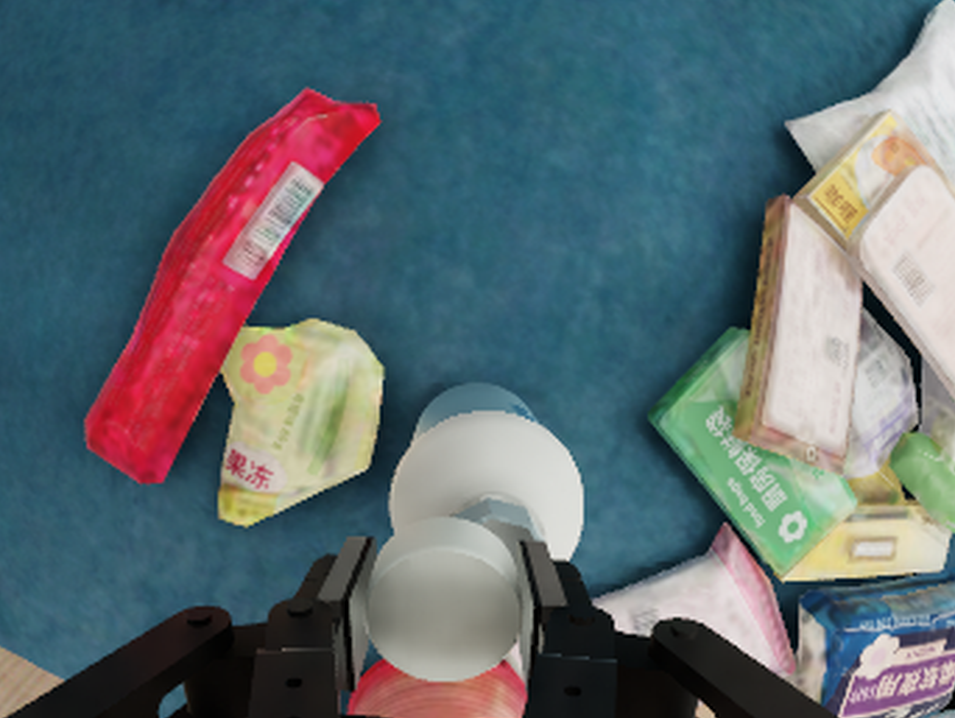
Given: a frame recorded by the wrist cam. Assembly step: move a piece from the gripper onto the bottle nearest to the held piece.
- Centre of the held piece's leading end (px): (444, 585)
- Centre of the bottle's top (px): (496, 565)
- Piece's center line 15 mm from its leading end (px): (443, 615)
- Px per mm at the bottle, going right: 3.6
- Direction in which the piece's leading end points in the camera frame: [-0.02, -0.28, 0.96]
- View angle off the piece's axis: 28°
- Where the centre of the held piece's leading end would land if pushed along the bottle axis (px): (445, 554)
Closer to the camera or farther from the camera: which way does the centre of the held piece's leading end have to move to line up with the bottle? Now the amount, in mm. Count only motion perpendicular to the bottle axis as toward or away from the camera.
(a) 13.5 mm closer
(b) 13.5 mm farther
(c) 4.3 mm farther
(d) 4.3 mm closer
c
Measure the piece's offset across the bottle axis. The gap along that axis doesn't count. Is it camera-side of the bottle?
Yes.
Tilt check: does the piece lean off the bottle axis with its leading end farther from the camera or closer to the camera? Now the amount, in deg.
Closer, 1°
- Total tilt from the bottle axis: 1°
